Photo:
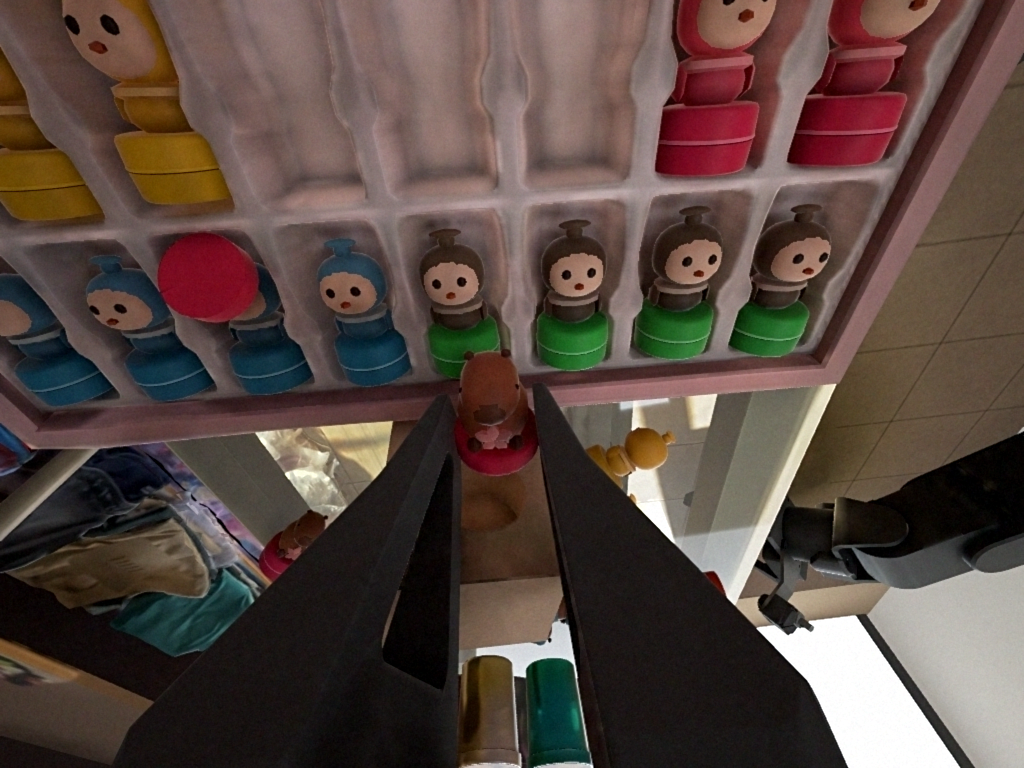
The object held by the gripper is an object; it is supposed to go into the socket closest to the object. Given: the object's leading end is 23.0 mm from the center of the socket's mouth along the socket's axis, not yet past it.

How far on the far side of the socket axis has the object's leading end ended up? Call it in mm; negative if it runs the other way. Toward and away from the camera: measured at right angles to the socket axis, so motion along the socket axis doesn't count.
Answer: 0.3

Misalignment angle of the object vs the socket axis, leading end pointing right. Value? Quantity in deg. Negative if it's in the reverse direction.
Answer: 7.9

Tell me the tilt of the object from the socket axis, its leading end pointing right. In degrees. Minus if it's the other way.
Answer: 7.9

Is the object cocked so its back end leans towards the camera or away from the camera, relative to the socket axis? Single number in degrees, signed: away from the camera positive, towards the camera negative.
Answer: -11.0
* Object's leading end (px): [497, 438]
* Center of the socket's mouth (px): [483, 492]
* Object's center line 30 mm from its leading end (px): [487, 359]
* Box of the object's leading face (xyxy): [455, 406, 539, 476]
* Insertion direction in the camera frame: [-0.10, 0.80, 0.60]
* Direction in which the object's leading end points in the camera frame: [0.05, 0.67, 0.74]
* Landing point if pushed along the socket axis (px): [491, 492]
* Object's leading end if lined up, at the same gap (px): [488, 438]
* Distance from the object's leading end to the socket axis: 2.5 mm
